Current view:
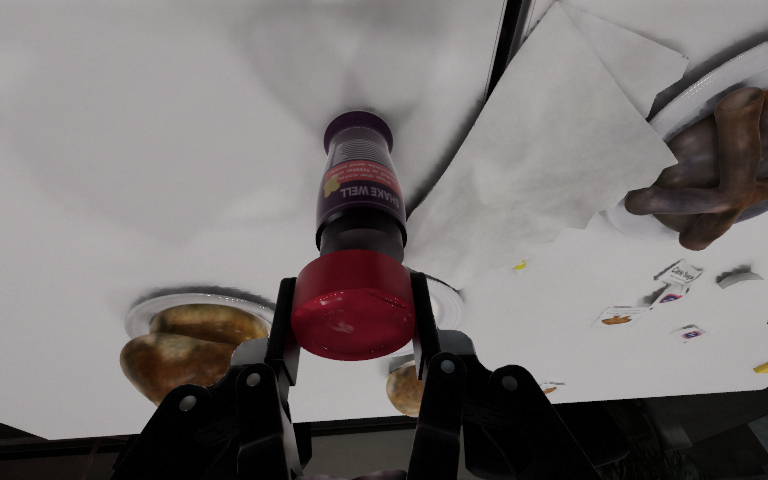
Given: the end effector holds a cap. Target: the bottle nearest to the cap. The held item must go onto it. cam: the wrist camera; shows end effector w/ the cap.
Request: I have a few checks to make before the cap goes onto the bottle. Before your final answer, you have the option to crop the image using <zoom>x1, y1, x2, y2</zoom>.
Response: <zoom>250, 110, 500, 360</zoom>
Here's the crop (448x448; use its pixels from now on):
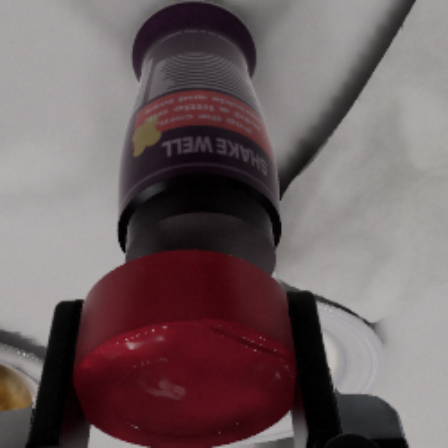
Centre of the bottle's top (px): (201, 265)
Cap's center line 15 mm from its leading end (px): (187, 375)
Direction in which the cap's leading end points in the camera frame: [-0.07, -0.69, 0.72]
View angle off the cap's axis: 52°
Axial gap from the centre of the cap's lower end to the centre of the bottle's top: 26.0 mm
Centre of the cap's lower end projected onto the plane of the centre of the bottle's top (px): (186, 240)
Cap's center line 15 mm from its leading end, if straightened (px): (188, 377)
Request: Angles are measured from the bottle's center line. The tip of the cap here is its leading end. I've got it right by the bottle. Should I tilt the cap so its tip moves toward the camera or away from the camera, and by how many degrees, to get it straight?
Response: Tip toward the camera, 3°
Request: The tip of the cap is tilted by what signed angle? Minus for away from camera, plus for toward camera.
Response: -3°
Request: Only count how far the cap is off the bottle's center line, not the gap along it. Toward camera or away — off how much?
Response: 10.4 mm toward the camera.
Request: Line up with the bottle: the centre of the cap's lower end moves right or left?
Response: Right
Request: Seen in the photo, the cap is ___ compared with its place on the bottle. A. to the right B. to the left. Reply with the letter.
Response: B
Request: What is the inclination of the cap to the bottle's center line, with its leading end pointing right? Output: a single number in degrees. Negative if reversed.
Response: 0
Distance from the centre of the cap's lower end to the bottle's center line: 11.1 mm
